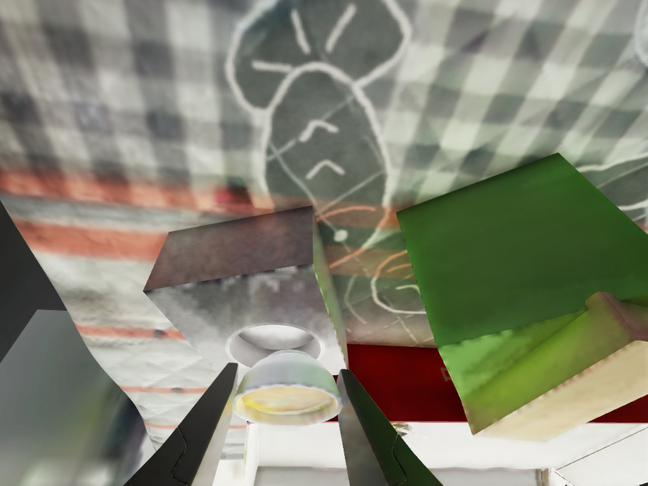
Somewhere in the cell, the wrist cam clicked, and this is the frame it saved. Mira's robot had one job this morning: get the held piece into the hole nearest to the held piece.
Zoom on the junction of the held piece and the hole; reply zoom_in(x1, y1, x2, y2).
zoom_in(140, 240, 380, 480)
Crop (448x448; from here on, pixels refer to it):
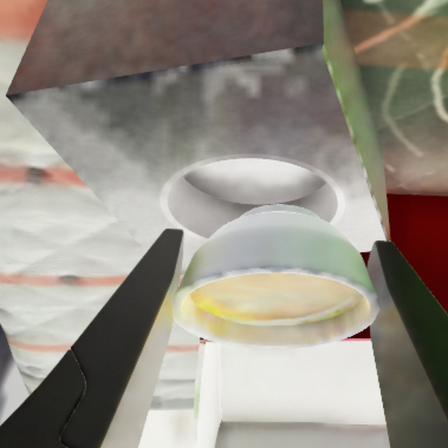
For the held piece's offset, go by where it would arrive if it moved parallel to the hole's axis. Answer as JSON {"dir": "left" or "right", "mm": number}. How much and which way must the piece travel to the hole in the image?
{"dir": "left", "mm": 6.1}
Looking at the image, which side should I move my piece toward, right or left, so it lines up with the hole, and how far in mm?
Left, 6.1 mm
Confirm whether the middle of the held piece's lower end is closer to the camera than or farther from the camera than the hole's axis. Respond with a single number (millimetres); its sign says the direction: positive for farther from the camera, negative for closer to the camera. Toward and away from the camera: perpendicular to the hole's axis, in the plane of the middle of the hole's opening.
-2.3
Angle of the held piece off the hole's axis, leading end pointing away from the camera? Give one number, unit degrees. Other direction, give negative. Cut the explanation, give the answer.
-1
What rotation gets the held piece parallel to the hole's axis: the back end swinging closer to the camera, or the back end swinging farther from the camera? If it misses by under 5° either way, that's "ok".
ok
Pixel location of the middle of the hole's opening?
(253, 206)
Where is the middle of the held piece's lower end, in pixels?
(280, 225)
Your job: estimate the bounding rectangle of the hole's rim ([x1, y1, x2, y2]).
[167, 158, 337, 245]
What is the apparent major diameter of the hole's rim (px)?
170 px
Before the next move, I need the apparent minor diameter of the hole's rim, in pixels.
87 px
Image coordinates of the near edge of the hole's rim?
(255, 158)
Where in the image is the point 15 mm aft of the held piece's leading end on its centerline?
(277, 293)
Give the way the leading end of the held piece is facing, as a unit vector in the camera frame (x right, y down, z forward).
[-0.03, -0.70, 0.72]
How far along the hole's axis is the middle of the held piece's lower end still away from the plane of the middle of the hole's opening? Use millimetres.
5.7 mm
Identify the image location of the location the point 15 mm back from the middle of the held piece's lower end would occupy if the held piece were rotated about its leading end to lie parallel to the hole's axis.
(277, 293)
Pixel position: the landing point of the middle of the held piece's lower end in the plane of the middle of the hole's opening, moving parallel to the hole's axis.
(280, 201)
